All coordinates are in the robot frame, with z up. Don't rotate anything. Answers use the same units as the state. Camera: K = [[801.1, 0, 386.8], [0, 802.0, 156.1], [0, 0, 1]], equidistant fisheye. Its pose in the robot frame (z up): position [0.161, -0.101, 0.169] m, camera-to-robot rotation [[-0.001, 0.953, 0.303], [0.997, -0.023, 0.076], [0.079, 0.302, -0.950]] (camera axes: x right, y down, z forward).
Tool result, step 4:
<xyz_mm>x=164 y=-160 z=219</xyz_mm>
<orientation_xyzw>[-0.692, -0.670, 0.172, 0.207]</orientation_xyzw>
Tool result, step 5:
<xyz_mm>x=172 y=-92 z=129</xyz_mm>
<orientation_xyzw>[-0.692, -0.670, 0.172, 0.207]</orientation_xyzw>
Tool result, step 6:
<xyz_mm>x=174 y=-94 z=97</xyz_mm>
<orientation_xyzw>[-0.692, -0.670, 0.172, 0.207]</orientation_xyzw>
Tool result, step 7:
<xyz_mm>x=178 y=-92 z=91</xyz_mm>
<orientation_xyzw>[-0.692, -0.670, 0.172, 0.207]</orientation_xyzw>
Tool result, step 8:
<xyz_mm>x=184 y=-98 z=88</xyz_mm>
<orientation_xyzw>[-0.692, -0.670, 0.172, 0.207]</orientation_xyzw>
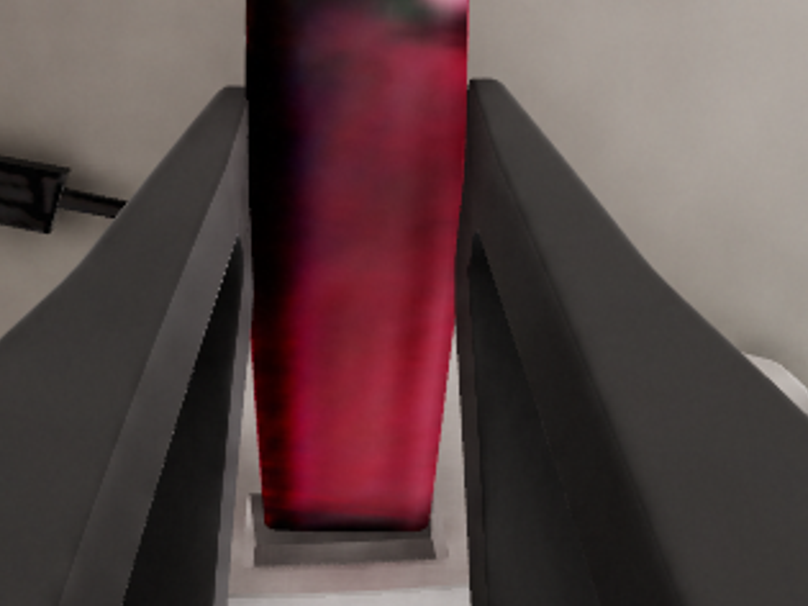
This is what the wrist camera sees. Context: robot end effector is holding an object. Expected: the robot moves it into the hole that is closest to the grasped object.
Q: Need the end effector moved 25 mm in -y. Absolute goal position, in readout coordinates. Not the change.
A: x=184 y=-123 z=88
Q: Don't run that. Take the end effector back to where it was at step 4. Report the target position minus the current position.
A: x=-20 y=-62 z=131
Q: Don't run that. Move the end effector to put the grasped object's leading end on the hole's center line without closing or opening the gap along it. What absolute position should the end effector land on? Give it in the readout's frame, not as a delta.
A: x=184 y=-98 z=88
